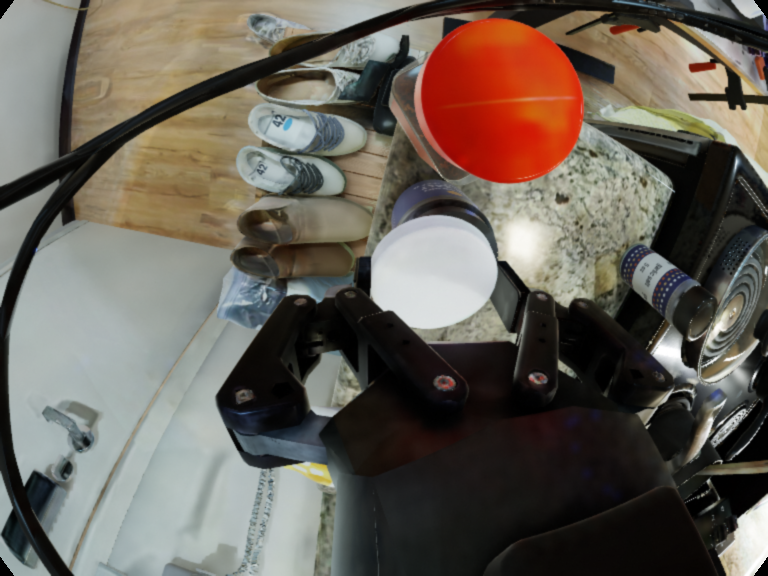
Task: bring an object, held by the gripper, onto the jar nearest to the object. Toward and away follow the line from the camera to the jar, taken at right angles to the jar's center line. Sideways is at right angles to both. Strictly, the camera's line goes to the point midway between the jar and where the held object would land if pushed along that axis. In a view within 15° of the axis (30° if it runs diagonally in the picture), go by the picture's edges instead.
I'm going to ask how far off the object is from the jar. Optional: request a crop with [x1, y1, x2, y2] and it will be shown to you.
[300, 130, 560, 390]
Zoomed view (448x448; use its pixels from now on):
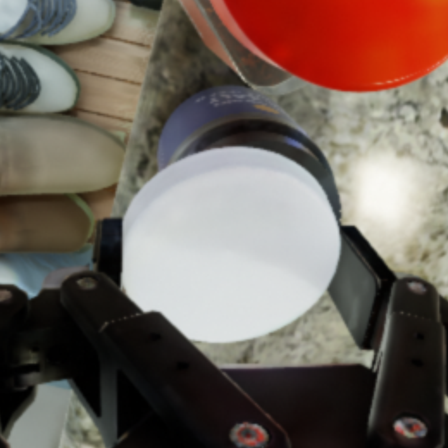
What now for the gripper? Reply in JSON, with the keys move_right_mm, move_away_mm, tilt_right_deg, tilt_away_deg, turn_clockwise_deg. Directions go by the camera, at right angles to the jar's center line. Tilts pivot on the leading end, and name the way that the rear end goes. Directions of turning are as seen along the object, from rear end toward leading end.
{"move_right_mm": 11.2, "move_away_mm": 6.1, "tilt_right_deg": 5, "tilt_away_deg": -11, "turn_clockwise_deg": 0}
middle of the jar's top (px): [259, 226]
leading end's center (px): [227, 243]
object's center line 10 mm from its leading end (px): [232, 264]
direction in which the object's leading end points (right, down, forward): [-0.01, -0.66, 0.75]
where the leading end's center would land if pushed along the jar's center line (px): [221, 223]
